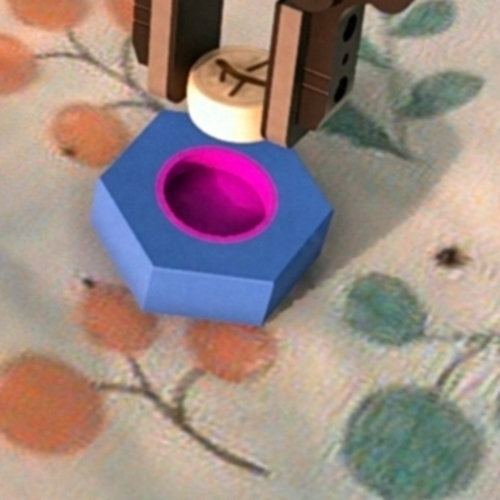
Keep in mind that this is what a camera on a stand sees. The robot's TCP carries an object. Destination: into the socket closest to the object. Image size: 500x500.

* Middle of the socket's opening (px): [217, 193]
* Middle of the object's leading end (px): [240, 110]
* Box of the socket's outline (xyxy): [163, 152, 270, 236]
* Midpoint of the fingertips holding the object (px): [240, 79]
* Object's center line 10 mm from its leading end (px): [242, 76]
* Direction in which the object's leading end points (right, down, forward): [-0.05, 0.68, 0.73]
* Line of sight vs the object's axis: 52 deg
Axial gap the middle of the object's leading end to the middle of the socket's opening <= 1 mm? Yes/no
No
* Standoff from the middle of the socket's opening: 27 mm
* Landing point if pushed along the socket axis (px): [222, 183]
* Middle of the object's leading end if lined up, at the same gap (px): [235, 120]
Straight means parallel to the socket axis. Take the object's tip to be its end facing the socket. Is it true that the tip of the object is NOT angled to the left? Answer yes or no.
yes
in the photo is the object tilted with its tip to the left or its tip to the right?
right
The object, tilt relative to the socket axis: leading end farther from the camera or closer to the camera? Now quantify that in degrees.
Closer, 9 deg
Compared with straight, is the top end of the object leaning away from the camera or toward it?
Away
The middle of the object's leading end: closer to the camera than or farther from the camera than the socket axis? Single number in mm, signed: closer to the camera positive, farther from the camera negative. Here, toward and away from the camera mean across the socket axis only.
-3
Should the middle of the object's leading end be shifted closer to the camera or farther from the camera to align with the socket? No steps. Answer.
Closer
